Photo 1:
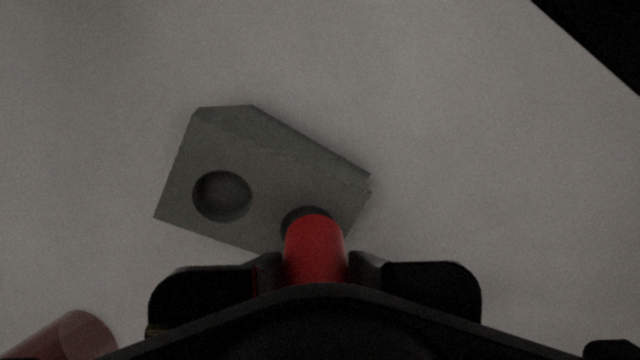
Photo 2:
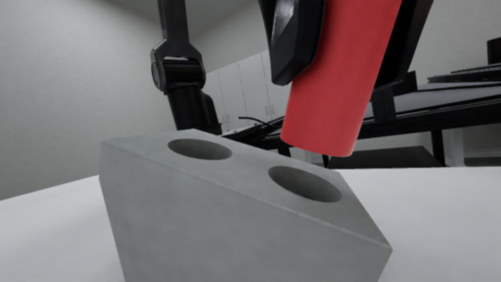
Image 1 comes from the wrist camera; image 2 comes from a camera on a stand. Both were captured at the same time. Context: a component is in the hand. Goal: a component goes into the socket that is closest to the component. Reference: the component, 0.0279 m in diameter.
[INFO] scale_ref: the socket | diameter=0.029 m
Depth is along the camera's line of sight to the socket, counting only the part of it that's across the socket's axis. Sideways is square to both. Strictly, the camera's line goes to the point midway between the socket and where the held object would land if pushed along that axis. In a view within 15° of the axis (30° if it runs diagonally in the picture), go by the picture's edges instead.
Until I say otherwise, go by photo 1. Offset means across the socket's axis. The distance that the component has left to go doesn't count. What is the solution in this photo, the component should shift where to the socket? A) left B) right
A
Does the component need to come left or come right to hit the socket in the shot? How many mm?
Left, 3 mm
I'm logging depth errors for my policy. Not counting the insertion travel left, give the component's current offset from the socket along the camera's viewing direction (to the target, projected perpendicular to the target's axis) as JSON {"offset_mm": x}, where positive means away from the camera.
{"offset_mm": -4}
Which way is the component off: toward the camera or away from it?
Toward the camera, 4 mm.
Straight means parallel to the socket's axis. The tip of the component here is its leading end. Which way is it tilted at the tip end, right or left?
right
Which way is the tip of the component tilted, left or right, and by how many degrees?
Right, 4 degrees
